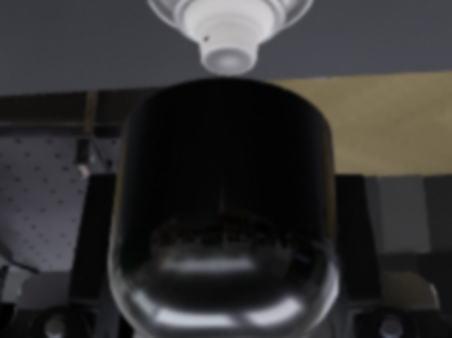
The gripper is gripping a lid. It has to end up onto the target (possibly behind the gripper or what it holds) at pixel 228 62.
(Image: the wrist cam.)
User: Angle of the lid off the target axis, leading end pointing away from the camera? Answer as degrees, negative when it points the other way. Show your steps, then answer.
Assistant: Leading end at (226,145)
30 mm back along its center line: (225,253)
If it were straight, that would be at (225,261)
The difference has a component of 6.0 px nearer to the camera
At about 1.22 px/mm, that's 6.0 / 1.22 = 4.9 mm
Its tail end leans asin(4.9 / 30) = 9° that way, so its leading end points further from the camera
Final answer: +9
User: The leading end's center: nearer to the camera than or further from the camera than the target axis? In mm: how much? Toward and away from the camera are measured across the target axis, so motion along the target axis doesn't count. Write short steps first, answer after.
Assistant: Leading end at (226,145), target at (228,62)
Gap along the axis ≈ 27.1 mm
Pushed straight on, it lands at (227,54)
Its miss has a component of 7.4 px nearer to the camera
Scale that way ≈ 2.0 px/mm
Offset = 7.4 / 2.0 = 3.7 mm
Final answer: 3.7 mm nearer
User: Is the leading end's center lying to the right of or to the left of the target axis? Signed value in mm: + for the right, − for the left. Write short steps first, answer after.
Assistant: Leading end at (226,145), target at (228,62)
Gap along the axis ≈ 27.1 mm
Pushed straight on, it lands at (227,54)
Its miss has a component of 0.9 px to the left
Scale that way ≈ 3.68 px/mm
Offset = 0.9 / 3.68 = 0.2 mm
Final answer: -0.2
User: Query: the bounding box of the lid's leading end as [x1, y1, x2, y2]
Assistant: [121, 76, 331, 199]
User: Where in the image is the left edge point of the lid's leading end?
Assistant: (121,143)
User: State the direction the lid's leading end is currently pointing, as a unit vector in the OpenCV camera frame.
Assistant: [-0.01, -0.78, 0.62]
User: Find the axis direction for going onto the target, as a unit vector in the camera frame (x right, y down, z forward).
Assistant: [-0.01, -0.87, 0.49]
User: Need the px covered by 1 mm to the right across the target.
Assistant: 3.6
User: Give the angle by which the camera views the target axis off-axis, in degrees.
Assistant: 57
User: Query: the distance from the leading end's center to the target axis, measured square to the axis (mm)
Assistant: 3.7
